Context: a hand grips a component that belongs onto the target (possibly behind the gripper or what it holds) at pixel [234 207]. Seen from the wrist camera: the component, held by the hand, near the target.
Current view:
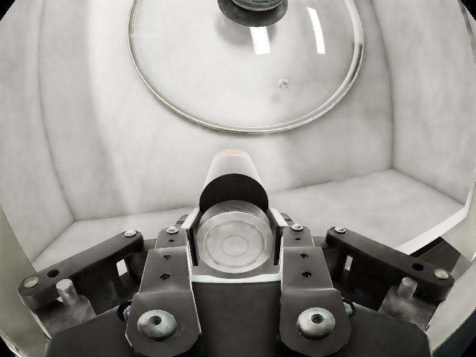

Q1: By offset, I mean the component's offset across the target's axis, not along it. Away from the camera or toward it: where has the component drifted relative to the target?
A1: Away from it

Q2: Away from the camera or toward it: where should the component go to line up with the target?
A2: Toward it

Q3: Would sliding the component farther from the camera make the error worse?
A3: Yes
